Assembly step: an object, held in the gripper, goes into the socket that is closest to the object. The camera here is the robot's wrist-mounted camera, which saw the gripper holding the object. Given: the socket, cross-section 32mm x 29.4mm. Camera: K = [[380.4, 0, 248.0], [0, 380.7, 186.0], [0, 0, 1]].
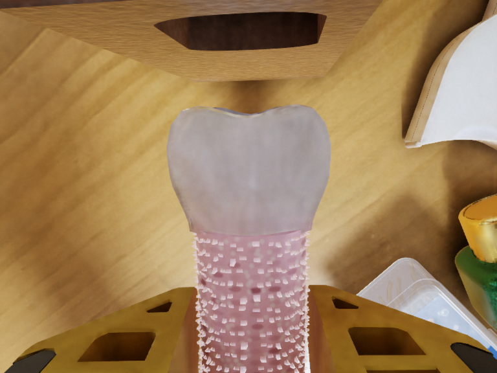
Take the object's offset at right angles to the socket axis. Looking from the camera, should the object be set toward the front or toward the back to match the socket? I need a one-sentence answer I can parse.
It should be set toward the back.
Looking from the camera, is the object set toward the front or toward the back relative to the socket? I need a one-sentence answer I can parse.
It is set toward the front.
